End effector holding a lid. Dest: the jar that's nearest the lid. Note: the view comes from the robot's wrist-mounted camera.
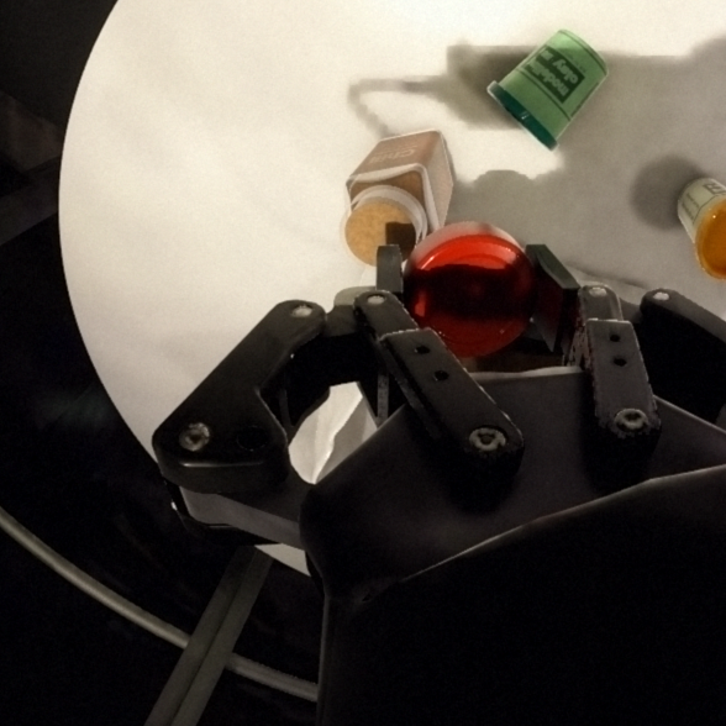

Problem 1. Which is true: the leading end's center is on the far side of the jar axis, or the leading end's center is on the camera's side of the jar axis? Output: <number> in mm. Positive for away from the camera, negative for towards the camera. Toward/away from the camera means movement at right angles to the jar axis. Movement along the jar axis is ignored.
-17.7
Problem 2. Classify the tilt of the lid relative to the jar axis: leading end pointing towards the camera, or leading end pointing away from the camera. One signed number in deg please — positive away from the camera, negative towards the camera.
11.7
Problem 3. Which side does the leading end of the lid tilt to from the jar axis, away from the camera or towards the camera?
away
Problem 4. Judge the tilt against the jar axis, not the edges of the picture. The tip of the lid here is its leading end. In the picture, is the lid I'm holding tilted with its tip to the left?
Yes
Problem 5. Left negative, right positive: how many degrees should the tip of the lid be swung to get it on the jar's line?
10.7°
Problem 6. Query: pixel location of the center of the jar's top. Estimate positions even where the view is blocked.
(380, 236)
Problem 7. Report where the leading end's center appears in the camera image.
(465, 282)
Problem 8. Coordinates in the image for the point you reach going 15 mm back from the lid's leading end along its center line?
(473, 301)
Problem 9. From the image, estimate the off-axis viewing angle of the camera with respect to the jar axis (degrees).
29.2°
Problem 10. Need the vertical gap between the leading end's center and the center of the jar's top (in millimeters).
45.0 mm
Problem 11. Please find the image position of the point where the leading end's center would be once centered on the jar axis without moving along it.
(352, 289)
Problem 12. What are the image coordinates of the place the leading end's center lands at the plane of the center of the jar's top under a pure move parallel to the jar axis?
(472, 227)
